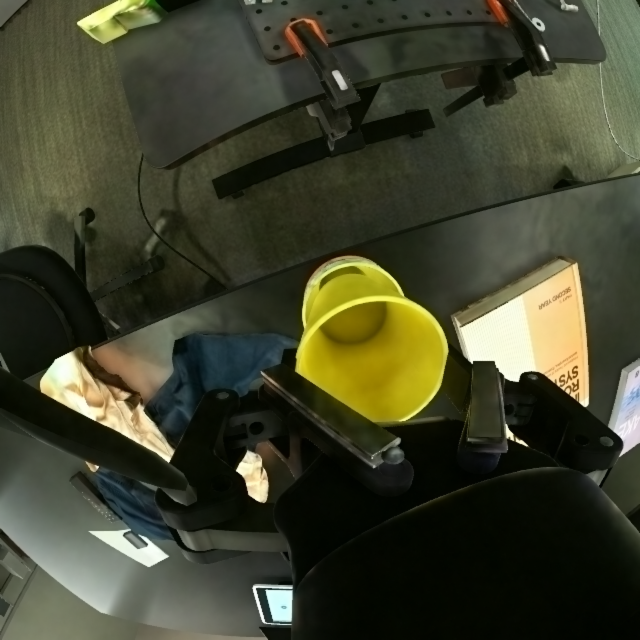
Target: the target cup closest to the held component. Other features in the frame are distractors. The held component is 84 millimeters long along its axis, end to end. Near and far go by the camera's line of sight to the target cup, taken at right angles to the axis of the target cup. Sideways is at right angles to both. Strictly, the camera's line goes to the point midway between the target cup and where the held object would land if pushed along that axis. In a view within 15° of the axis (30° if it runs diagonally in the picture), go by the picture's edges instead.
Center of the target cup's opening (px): (355, 315)
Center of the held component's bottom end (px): (350, 310)
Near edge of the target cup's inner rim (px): (336, 269)
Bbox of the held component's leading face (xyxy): [312, 273, 387, 344]
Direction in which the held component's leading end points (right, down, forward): [-0.05, -0.39, 0.92]
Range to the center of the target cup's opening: 23.5 cm
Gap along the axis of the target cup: 3.0 mm
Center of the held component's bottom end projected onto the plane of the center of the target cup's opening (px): (350, 309)
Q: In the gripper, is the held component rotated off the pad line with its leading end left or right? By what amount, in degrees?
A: Left, 0.5°
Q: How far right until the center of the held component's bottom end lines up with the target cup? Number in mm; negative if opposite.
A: 1.8
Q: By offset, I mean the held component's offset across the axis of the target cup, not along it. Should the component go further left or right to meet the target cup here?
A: right
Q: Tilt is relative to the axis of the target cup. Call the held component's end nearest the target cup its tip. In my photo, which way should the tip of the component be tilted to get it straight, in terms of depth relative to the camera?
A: Away from the camera
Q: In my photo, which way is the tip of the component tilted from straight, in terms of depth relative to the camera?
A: Toward the camera
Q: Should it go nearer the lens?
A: No
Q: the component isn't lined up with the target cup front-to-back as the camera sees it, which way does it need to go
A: back, away from the camera
